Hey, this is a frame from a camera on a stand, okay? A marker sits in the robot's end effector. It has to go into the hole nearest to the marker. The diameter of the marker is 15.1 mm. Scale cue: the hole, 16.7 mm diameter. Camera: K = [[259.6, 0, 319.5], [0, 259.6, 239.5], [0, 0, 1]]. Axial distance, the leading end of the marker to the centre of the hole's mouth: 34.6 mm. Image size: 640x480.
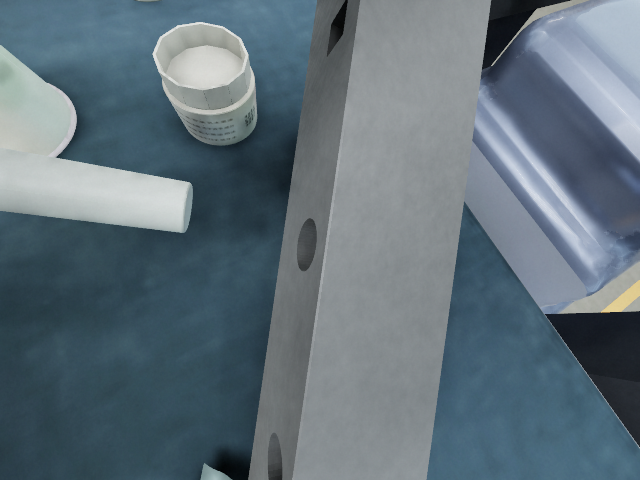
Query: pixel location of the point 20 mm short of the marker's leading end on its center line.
x=107, y=195

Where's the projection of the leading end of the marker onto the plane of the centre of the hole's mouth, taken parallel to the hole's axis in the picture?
x=297, y=226

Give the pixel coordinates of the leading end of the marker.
x=188, y=208

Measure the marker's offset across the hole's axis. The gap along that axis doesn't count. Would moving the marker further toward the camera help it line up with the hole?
Yes

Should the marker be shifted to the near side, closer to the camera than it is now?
Yes

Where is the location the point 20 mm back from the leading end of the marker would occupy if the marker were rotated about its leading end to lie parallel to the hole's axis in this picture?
x=106, y=194

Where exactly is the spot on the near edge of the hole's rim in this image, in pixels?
x=316, y=247

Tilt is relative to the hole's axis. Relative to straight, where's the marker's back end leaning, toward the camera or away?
It's leaning away from the camera.

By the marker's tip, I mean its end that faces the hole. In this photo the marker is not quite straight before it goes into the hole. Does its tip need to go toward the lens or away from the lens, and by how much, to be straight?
Away from the lens, 3°

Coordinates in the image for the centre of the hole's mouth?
x=305, y=244

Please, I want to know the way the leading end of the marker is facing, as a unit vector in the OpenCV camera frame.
[0.93, 0.13, 0.35]

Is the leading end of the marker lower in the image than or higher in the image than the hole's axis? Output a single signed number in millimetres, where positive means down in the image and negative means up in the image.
-6

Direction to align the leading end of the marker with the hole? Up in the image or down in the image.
Down

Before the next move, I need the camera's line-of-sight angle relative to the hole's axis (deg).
70

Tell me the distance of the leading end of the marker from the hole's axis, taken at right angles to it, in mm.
12
